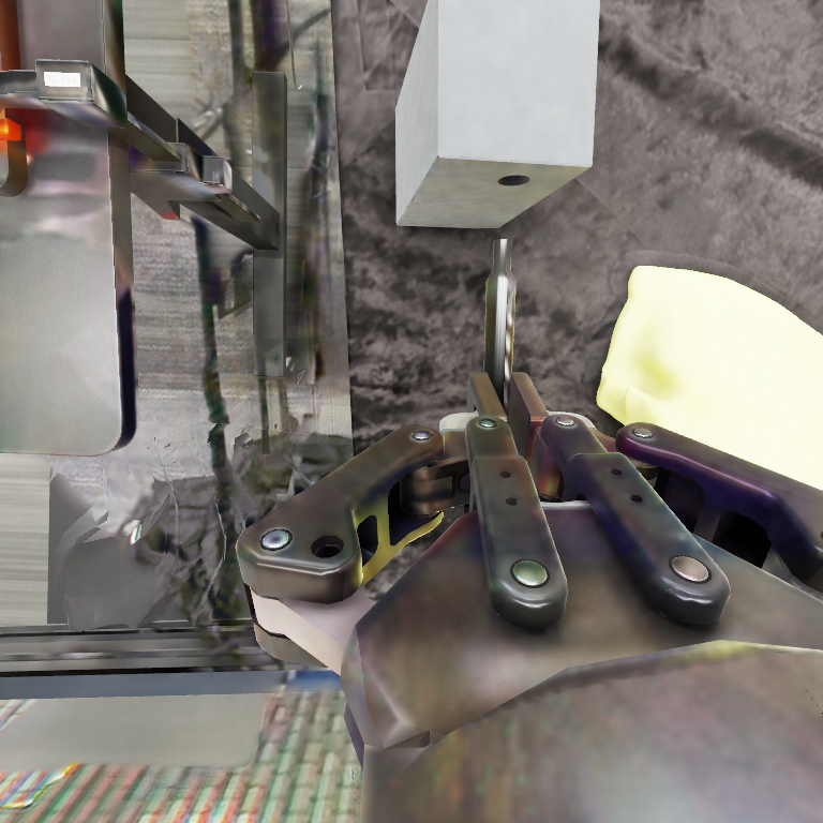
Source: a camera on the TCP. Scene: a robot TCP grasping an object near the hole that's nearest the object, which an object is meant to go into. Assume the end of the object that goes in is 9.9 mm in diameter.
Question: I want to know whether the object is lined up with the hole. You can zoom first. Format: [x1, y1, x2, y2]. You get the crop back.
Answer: [390, 170, 600, 380]
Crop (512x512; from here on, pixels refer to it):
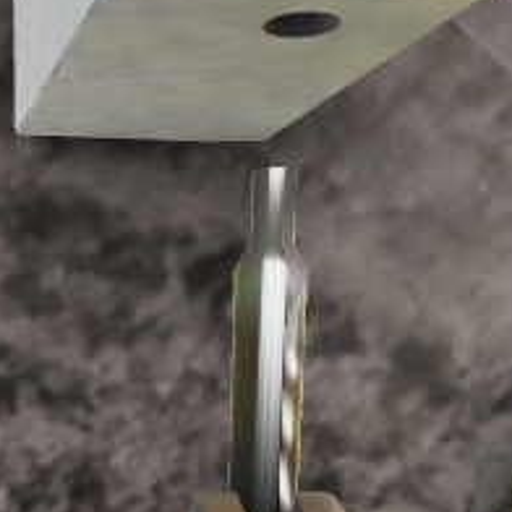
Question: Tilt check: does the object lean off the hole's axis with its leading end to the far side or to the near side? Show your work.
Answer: If it were straight, the object would be seen about 79° from end-on
It's seen about 83° from end-on
Its tail end leans 83 - 79 = 4° to the far side, so its leading end points to the near side
Answer: near side
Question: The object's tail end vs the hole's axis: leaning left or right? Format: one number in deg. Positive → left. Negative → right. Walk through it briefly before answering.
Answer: Leading end at [274, 170]
30 mm back along its center line: [266, 391]
If it were straight, that would be at [270, 391]
The difference has a component of 4.1 px left
At about 7.15 px/mm, that's 4.1 / 7.15 = 0.6 mm
Its tail end leans asin(0.6 / 30) = 1° that way, so its leading end points right
Answer: +1
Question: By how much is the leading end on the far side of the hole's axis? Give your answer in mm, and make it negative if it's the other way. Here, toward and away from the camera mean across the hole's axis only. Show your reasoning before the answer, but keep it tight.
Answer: Leading end at [274, 170], hole at [301, 25]
Gap along the axis ≈ 19.4 mm
Pushed straight in, it lands at [277, 20]
Its miss has a component of 5.9 px to the near side
Scale that way ≈ 2.43 px/mm
Offset = 5.9 / 2.43 = 2.4 mm
Answer: -2.4
